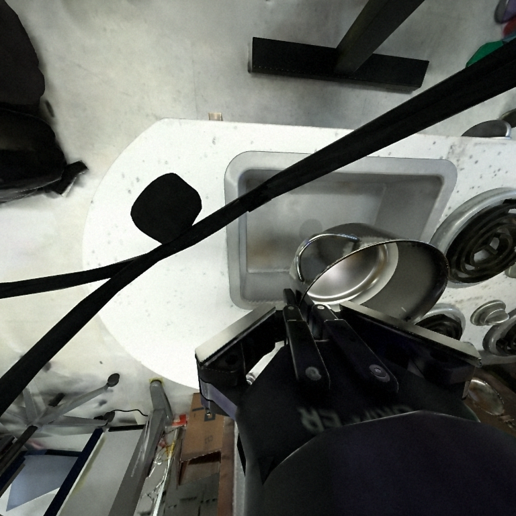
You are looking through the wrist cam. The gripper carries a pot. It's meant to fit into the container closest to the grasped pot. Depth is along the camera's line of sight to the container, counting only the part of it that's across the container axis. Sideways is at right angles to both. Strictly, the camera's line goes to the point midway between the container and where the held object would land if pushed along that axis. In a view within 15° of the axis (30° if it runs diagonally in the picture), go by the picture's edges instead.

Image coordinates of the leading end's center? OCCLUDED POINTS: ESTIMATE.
(336, 267)
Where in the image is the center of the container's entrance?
(333, 245)
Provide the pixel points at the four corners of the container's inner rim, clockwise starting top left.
(237, 168), (447, 175), (395, 296), (240, 302)
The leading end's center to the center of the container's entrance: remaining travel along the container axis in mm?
12.2 mm
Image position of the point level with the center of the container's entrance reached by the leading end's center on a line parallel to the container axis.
(331, 263)
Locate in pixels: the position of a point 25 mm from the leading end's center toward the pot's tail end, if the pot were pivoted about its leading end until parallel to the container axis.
(348, 278)
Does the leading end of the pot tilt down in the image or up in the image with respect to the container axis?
up
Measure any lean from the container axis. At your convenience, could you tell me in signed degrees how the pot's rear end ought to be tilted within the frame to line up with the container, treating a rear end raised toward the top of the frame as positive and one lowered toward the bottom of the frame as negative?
+6°
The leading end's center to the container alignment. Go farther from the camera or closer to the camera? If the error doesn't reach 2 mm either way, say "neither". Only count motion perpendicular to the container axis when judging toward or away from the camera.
closer
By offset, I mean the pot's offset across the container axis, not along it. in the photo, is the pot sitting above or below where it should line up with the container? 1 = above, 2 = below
2
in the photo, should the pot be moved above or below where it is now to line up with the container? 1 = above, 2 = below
1
